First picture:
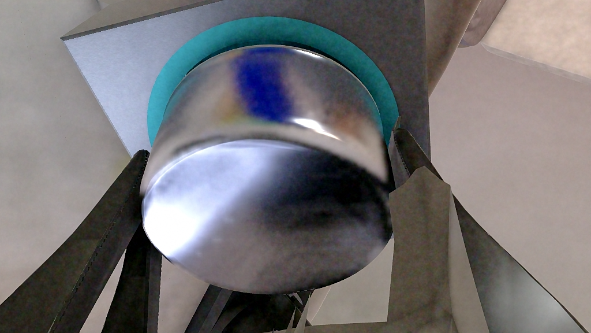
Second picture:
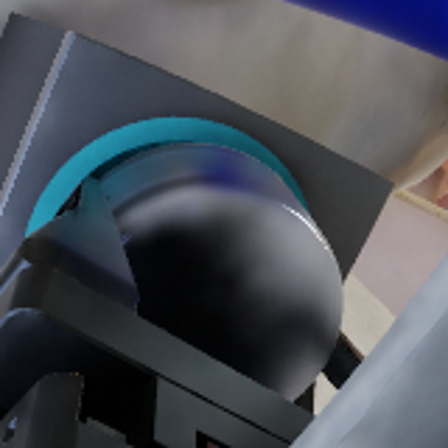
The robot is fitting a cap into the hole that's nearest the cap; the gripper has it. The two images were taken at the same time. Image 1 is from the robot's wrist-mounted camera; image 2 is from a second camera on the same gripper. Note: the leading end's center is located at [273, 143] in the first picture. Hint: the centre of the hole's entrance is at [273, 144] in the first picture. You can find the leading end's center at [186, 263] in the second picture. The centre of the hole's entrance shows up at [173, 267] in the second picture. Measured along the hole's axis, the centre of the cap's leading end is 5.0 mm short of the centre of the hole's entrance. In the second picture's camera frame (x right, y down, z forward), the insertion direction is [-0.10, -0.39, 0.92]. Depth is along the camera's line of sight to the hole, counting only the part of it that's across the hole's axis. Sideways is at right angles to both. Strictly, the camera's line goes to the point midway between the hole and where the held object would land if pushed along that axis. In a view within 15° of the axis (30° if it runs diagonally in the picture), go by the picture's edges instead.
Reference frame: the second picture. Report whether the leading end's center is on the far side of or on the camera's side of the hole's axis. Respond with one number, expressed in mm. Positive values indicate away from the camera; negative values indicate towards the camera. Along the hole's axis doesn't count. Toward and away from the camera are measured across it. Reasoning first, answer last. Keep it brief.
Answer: The second picture: leading end at [186, 263], hole at [173, 267]
The first picture: leading end at [273, 143], hole at [273, 144]
Let g be the gap along the axis, d the offset away from the second picture's camera, and s the offset to the right in the second picture
s ≈ 3.8 mm
In the second picture it looks 0.8 mm out along the axis: 0.38 g + 0.92 d - 0.02 s = 0.8
In the first picture it looks -0.5 mm out along the axis: 0.56 g + 0.22 d - 0.8 s = -0.5
Solving: g = 5.0 mm, d = -1.1 mm
Final answer: -1.1

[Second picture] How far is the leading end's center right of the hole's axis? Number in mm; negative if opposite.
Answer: 3.8

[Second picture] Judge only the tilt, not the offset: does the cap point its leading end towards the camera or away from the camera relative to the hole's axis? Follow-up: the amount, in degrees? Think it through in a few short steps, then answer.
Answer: Leading end at [186, 263]
30 mm back along its center line: [206, 316]
If it were straight, that would be at [212, 305]
The difference has a component of 7.6 px away from the camera
At about 3.71 px/mm, that's 7.6 / 3.71 = 2.0 mm
Its back end leans asin(2.0 / 30) = 4° that way, so its leading end points towards the camera
Final answer: 4° towards

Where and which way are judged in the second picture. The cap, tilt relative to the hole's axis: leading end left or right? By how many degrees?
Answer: 5° right
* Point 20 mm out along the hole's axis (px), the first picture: [269, 181]
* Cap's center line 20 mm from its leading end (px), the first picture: [271, 186]
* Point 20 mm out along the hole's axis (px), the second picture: [187, 293]
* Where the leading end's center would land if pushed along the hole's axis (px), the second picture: [183, 257]
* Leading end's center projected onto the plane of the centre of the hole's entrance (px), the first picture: [274, 135]
